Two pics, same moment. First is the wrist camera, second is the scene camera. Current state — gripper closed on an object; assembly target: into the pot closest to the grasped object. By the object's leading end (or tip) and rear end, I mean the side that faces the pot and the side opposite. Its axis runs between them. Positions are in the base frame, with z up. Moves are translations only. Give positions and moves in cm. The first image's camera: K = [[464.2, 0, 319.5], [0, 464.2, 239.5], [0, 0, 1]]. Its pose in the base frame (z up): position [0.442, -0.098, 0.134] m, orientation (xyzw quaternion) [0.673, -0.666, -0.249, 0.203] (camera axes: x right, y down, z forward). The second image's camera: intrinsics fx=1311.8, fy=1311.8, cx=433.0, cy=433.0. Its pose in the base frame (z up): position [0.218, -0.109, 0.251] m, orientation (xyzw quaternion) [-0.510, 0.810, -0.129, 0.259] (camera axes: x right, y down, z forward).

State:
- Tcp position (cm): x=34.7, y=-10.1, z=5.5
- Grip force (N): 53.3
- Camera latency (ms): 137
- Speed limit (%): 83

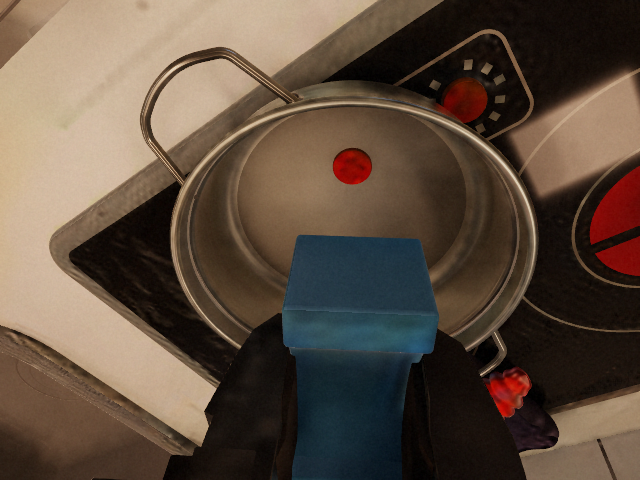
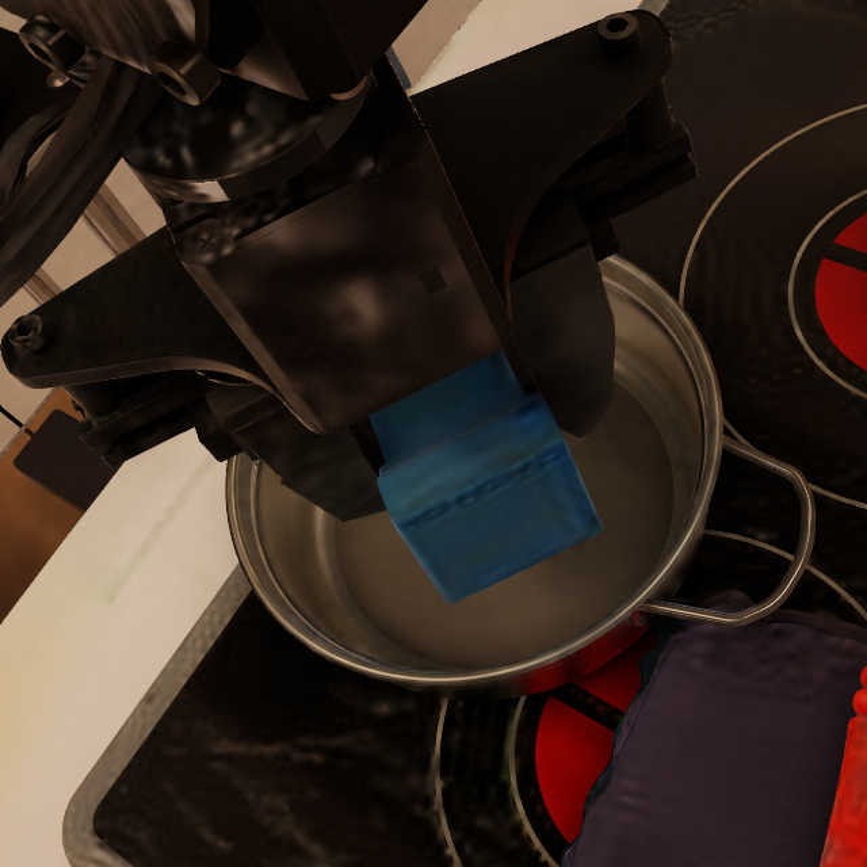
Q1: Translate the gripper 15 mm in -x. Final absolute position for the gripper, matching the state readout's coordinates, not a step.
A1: x=33.2, y=-10.1, z=5.5
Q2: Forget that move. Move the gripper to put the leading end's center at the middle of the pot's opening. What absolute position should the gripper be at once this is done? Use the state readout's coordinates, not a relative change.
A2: x=35.7, y=-10.0, z=4.2
